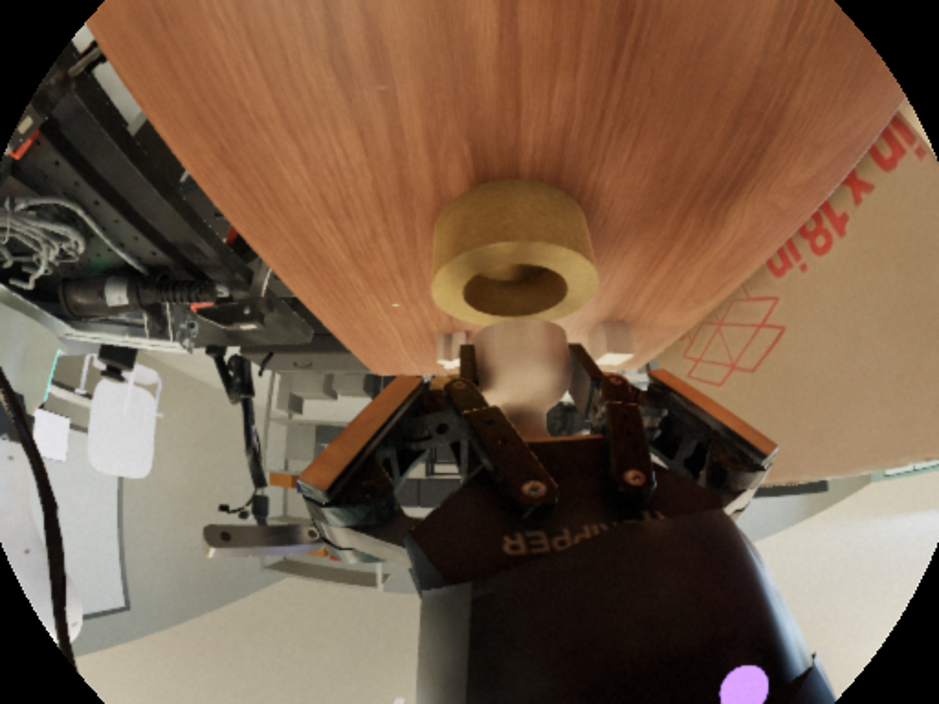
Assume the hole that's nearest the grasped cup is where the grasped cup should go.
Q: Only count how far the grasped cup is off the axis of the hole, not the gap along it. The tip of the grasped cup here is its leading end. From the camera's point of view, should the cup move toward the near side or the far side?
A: Toward the near side.

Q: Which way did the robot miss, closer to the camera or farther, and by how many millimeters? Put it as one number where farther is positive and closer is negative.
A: +12.4 mm

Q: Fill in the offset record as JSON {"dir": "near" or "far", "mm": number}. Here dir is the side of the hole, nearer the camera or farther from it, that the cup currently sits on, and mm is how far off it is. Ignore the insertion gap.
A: {"dir": "far", "mm": 12.4}
